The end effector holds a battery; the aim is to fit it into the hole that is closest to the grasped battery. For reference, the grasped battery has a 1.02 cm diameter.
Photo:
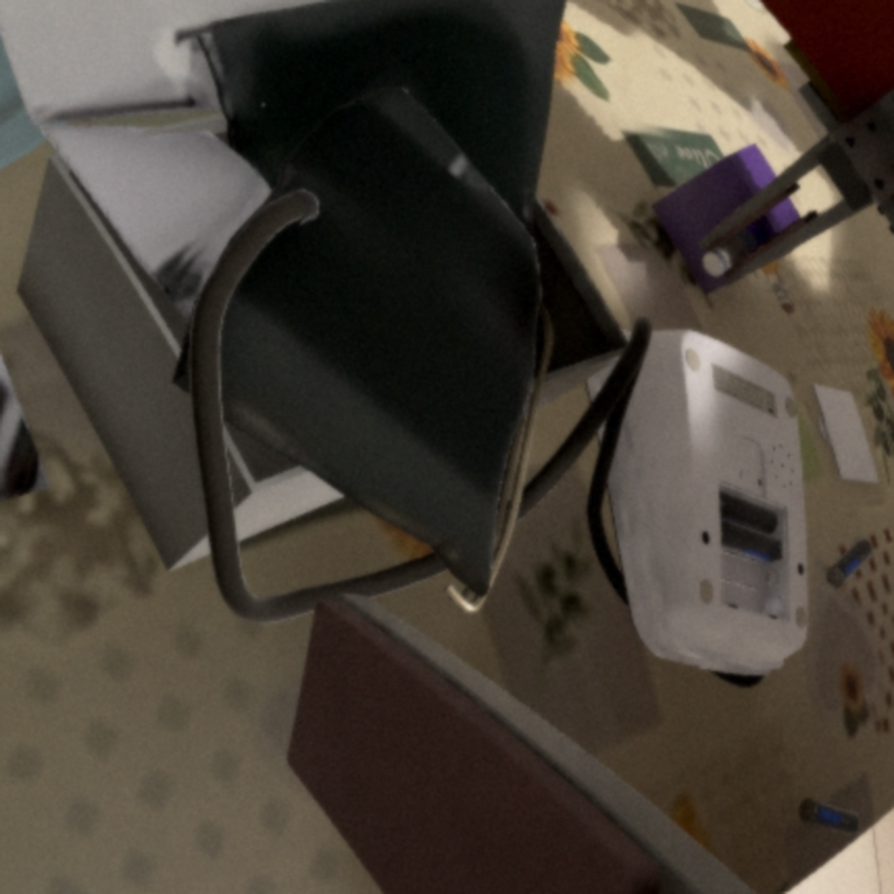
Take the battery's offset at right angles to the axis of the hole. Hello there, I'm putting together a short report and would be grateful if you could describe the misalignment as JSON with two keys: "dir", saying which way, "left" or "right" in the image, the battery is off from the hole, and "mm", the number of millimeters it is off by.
{"dir": "left", "mm": 2}
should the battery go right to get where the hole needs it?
yes
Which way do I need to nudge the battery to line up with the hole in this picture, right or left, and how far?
Right, 2 mm
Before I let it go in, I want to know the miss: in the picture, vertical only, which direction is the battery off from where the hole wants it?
Down
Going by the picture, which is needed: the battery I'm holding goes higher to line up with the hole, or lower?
higher
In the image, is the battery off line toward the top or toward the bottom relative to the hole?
Toward the bottom
